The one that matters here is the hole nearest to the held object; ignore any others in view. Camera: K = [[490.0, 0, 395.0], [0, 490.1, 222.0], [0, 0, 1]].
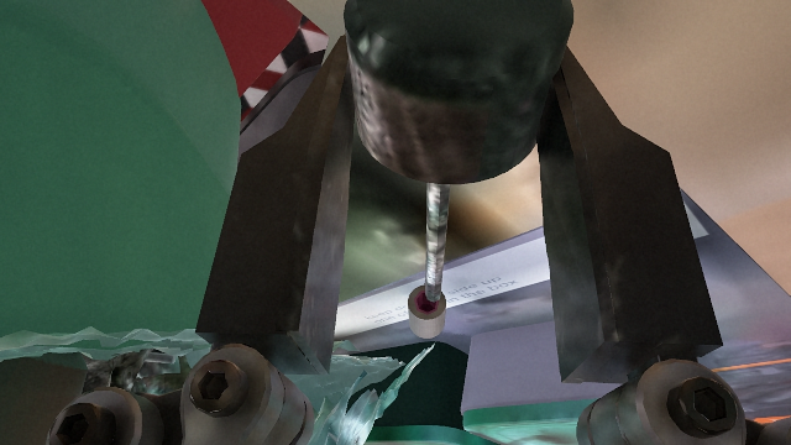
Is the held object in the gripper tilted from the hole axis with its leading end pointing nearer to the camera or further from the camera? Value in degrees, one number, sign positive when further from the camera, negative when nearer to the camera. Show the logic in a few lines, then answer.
If it were straight, the held object would be seen about 25° from end-on
It's seen about 26° from end-on
Its rear end leans 26 - 25 = 1° further from the camera, so its leading end points nearer to the camera
Final answer: -1

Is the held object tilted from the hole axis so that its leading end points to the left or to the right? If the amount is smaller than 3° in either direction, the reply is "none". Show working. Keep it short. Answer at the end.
Leading end at x=433, y=295
50 mm back along its center line: x=436, y=226
If it were straight, that would be at x=435, y=228
The difference has a component of 1.9 px to the right
At about 3.11 px/mm, that's 1.9 / 3.11 = 0.6 mm
Its rear end leans asin(0.6 / 50) = 1° that way, so its leading end points to the left
Final answer: none

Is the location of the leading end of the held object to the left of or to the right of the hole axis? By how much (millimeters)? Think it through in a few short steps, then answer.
Leading end at x=433, y=295, hole at x=426, y=301
Gap along the axis ≈ 11.0 mm
Pushed straight in, it lands at x=432, y=306
Its miss has a component of 6.0 px to the right
Scale that way ≈ 2.35 px/mm
Offset = 6.0 / 2.35 = 2.6 mm
Final answer: right, 2.6 mm
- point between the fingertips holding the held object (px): x=445, y=41
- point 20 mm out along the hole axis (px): x=426, y=280
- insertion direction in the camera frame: [0.05, 0.55, 0.83]
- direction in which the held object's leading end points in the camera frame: [0.04, 0.56, 0.83]
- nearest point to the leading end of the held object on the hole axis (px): x=426, y=290
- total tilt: 1°
